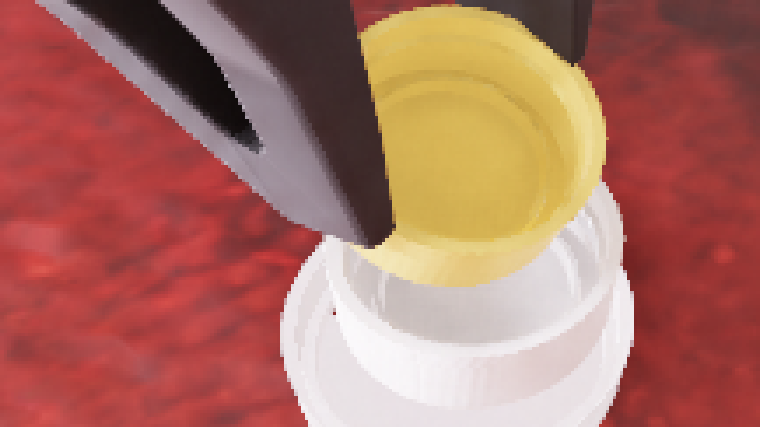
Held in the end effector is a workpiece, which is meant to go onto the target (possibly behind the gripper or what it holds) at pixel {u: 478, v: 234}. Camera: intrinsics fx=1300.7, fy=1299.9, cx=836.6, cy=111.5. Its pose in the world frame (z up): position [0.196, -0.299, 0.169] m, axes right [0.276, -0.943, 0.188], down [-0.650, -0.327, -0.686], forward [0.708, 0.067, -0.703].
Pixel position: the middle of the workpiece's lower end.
(447, 174)

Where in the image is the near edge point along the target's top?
(482, 357)

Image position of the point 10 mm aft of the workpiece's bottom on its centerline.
(463, 136)

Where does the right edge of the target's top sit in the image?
(624, 227)

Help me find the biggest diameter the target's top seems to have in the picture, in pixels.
300 px

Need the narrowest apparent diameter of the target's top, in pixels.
228 px

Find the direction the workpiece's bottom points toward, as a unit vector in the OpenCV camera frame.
[-0.41, 0.48, 0.77]

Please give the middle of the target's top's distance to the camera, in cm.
16.3 cm

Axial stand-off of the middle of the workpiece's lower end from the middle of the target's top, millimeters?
4 mm

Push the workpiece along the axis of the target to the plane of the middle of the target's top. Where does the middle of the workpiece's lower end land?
(448, 197)

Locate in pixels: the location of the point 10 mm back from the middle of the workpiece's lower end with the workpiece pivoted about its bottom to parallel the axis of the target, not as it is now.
(446, 118)

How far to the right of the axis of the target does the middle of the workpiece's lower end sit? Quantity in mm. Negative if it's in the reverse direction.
-3

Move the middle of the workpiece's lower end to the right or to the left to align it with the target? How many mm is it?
Right, 3 mm

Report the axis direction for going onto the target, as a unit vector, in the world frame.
[0.00, 0.00, -1.00]

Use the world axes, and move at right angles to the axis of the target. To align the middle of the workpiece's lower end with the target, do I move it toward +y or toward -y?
-y

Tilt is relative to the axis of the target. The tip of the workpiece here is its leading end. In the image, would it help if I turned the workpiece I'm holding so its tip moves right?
Yes

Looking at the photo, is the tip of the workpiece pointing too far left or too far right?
It's pointing too far left.

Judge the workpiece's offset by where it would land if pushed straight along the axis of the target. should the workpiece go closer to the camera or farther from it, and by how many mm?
closer to the camera, 6 mm

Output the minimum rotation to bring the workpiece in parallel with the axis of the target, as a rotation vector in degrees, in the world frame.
[-16, 7, 0]

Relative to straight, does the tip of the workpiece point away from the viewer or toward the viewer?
away

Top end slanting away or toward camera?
toward

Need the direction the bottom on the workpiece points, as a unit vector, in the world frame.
[0.12, 0.28, -0.95]
